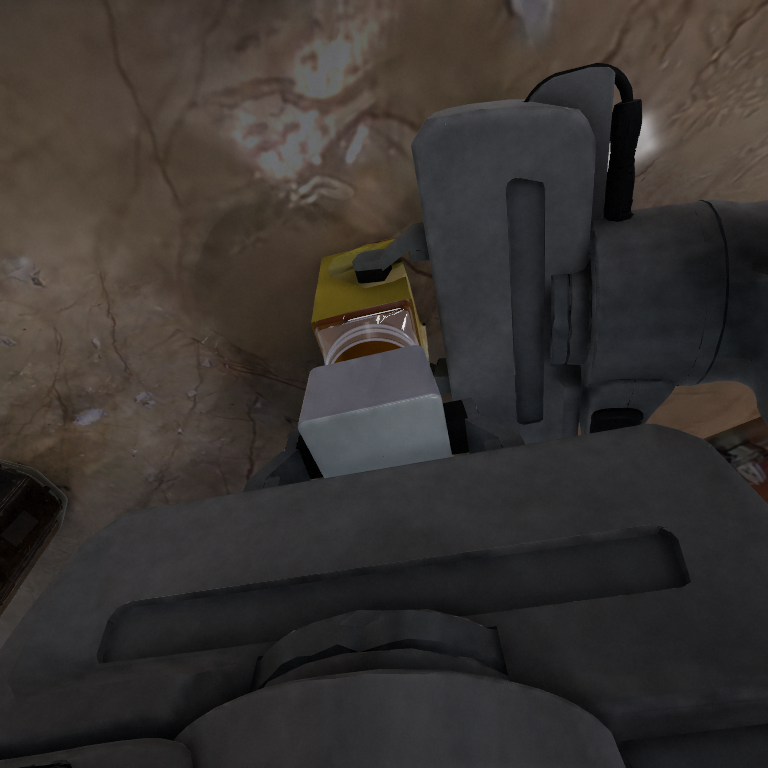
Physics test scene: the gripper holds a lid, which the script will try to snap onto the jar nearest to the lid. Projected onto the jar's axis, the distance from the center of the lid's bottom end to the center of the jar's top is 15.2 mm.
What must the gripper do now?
Swing the lid's back end 5° towards the camera, pivoting on its leading end. Move the lid 1 mm left. Then guide it straight on.
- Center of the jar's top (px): (375, 380)
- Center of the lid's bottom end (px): (377, 398)
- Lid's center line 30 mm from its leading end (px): (382, 447)
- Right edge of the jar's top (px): (423, 376)
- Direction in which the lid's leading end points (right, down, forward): [-0.07, -0.64, 0.76]
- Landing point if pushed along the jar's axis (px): (376, 380)
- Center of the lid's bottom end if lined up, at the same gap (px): (376, 399)
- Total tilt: 5°
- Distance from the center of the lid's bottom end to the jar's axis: 1 mm
